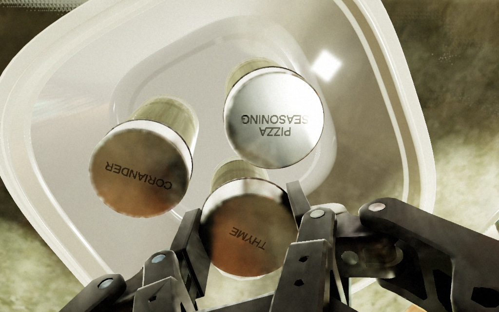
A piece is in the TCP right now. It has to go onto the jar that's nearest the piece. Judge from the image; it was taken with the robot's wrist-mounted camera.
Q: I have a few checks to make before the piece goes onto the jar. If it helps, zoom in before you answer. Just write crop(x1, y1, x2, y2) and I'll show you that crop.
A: crop(120, 82, 350, 312)
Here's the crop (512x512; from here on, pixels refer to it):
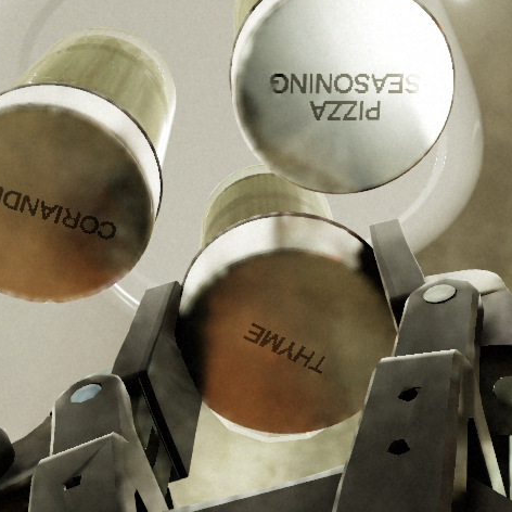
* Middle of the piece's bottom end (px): (286, 306)
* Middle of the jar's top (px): (282, 375)
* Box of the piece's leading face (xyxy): [180, 211, 393, 392]
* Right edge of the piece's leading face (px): (393, 297)
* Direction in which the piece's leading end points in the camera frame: [-0.01, -0.39, 0.92]
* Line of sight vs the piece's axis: 33°
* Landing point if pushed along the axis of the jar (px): (284, 293)
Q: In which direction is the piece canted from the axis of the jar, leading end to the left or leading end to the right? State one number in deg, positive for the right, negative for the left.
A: 4
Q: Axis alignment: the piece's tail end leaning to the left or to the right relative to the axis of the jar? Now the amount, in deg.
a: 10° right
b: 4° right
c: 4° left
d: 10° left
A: c
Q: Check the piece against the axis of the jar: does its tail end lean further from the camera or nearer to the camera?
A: Further
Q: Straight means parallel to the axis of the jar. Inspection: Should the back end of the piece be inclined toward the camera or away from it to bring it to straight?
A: The back end should be inclined 2° toward the camera.
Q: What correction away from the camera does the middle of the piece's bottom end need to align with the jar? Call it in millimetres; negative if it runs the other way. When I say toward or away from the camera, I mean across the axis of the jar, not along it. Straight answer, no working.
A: 20.6
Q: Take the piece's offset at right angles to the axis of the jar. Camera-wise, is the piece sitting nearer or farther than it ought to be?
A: nearer
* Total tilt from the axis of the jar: 4°
